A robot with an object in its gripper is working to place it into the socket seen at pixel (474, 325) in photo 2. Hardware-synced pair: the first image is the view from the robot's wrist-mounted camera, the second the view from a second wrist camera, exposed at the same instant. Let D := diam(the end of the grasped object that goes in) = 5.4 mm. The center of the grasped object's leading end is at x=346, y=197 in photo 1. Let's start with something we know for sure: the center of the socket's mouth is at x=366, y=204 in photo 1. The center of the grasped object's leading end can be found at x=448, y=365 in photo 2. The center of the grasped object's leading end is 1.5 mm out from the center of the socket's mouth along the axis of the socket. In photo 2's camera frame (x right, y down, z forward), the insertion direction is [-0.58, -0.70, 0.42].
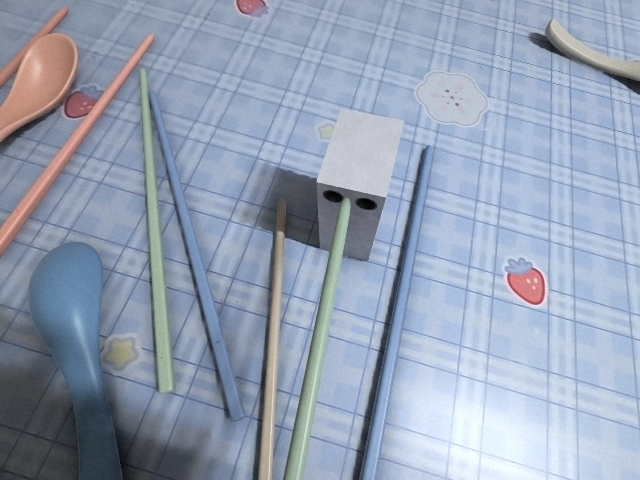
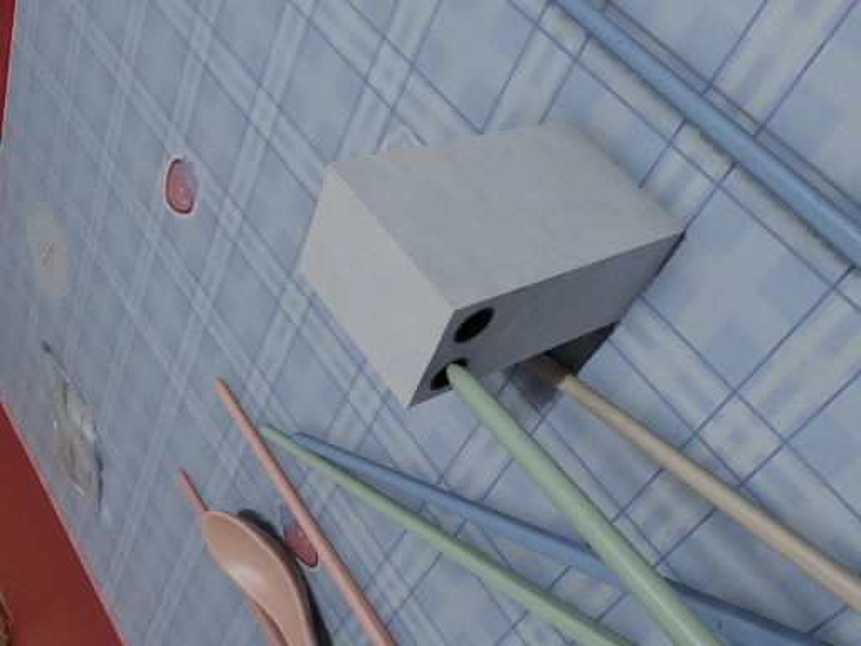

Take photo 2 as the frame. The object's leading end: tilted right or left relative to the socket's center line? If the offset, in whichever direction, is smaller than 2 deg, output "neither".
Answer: Left
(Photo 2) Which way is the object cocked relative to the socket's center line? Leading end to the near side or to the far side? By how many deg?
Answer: Far side, 4 deg
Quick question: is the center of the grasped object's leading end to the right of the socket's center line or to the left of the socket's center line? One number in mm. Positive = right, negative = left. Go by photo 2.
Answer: -9.0
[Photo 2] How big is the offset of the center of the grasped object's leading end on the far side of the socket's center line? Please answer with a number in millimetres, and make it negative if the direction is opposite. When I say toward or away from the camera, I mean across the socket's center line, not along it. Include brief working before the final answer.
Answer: Photo 2: leading end at x=448, y=365, socket at x=474, y=325
Photo 1: leading end at x=346, y=197, socket at x=366, y=204
Let g be the gap along the axis, d the offset away from photo 2's camera, and s the offset to the right in photo 2
s ≈ -9.0 mm
In photo 2 it looks 2.8 mm out along the axis: 0.92 g + 0.39 d + 0.01 s = 2.8
In photo 1 it looks -9.1 mm across the axis (right is positive): -0.72 d + 0.69 s = -9.1
Solving: g = 1.4 mm, d = 4.0 mm
Answer: 4.0
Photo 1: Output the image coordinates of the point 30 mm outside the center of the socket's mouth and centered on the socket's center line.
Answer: x=350, y=263
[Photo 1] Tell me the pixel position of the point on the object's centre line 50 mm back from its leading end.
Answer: x=325, y=306
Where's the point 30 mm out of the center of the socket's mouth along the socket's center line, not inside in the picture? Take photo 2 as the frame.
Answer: x=570, y=438
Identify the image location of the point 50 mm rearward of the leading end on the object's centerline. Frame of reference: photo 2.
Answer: x=620, y=555
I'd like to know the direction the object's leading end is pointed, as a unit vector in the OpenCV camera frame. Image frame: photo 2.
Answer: [-0.59, -0.65, 0.48]
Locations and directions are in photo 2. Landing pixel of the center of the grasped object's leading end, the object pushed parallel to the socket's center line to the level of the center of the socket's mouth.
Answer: x=444, y=360
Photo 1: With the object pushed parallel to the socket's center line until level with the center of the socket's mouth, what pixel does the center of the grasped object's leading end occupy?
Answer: x=347, y=194
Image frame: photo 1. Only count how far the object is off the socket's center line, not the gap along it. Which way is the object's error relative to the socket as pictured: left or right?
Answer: Left
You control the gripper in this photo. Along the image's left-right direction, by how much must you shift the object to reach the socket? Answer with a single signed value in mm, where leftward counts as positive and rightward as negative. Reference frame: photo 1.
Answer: -9.2 mm
